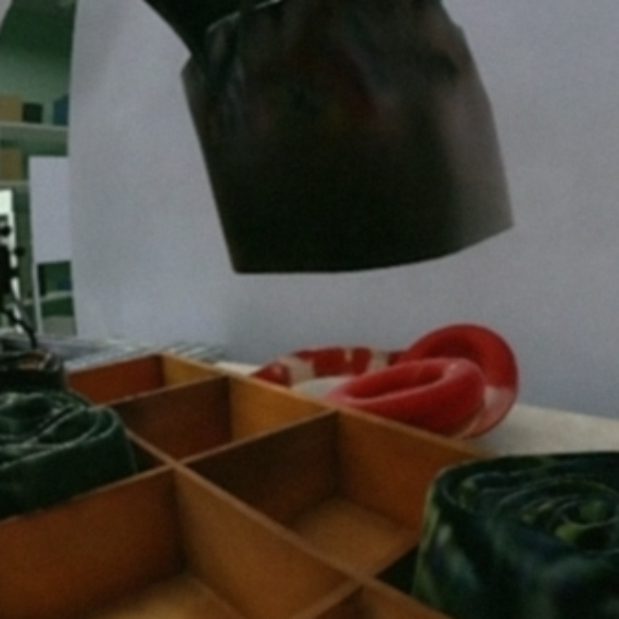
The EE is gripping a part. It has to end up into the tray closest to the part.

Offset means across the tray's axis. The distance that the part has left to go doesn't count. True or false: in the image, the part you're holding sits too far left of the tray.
False
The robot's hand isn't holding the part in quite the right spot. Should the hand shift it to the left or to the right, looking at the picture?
It should shift it to the left.
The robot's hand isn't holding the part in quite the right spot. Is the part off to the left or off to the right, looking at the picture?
It's off to the right.
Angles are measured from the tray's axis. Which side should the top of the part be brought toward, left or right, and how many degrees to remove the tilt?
Right, 10°
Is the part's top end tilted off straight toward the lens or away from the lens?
Toward the lens, 9 degrees.
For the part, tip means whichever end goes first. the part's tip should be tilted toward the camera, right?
yes
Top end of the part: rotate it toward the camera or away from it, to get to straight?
Away
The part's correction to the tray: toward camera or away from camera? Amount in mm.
Toward camera, 9 mm.
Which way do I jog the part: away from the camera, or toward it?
toward
